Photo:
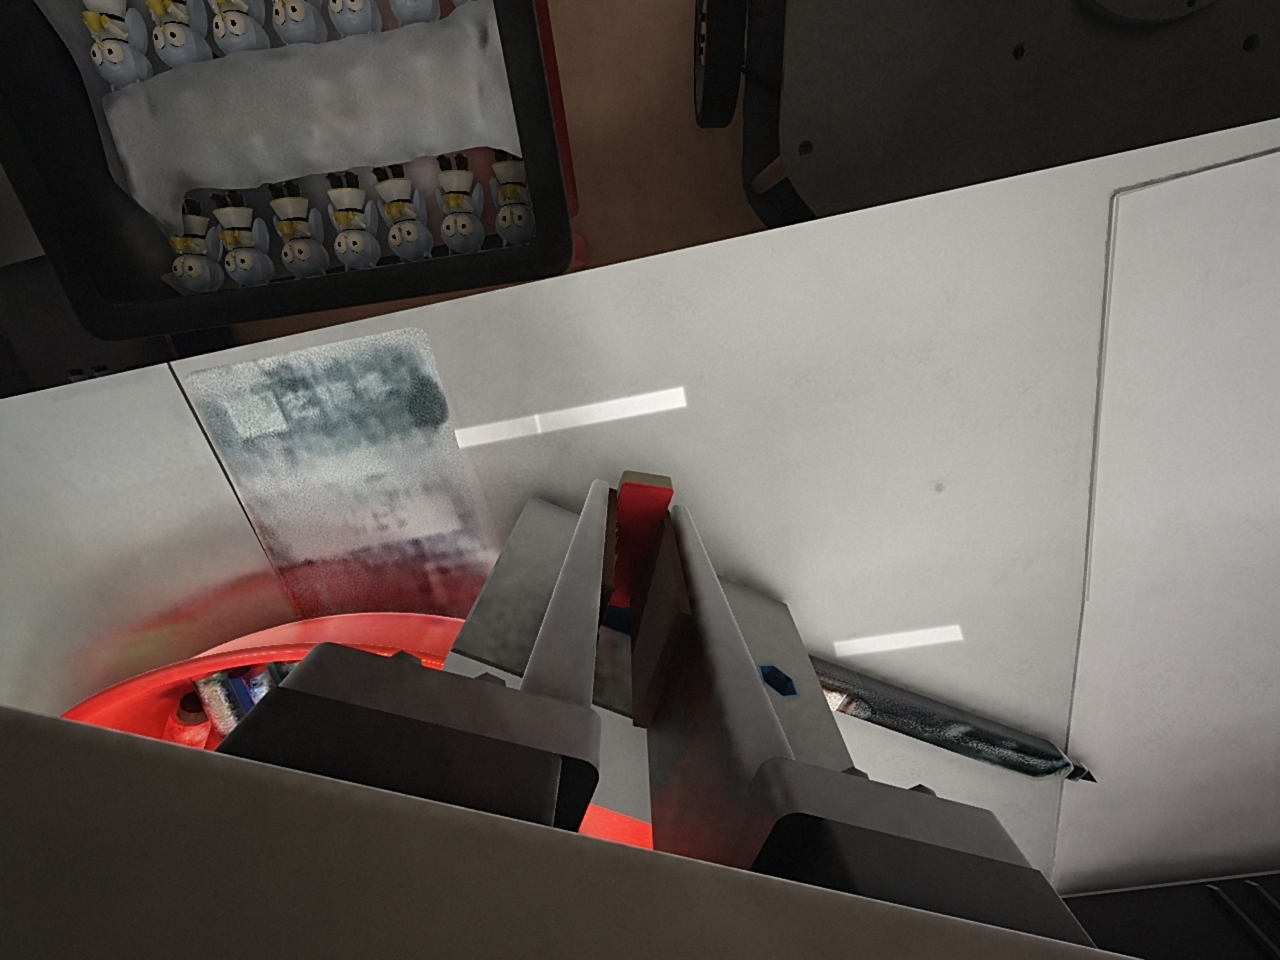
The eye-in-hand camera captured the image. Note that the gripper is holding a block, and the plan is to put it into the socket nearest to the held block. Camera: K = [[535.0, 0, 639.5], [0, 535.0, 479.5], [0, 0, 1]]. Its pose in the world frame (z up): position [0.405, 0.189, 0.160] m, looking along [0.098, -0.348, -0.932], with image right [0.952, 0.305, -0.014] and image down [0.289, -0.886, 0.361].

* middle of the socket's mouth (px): (615, 615)
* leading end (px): (605, 595)
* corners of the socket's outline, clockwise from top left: (593, 592), (640, 611), (639, 639), (588, 618)
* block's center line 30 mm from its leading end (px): (642, 491)
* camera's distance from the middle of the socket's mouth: 14.0 cm
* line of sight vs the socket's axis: 57°
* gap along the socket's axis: 2 mm
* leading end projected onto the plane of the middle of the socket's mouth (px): (601, 602)
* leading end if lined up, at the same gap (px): (619, 607)

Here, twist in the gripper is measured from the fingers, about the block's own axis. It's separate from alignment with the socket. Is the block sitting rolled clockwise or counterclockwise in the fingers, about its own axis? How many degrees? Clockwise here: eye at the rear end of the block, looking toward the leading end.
0°

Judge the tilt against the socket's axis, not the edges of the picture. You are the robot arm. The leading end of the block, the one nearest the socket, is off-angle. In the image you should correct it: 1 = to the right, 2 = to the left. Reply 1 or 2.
2

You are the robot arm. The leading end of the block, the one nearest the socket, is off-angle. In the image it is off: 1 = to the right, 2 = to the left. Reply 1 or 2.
1

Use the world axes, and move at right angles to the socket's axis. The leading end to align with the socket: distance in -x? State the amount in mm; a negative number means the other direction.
-4

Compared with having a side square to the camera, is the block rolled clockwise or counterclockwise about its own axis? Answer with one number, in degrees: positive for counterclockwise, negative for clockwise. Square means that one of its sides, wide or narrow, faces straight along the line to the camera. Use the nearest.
8

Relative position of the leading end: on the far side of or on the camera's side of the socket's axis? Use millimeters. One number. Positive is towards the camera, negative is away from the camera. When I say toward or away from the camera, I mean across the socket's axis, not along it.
-2

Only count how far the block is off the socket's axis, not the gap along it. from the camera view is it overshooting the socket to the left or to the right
to the left

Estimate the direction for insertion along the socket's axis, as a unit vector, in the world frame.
[-0.13, -0.99, 0.00]

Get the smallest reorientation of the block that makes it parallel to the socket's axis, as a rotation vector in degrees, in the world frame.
[1, 0, -7]
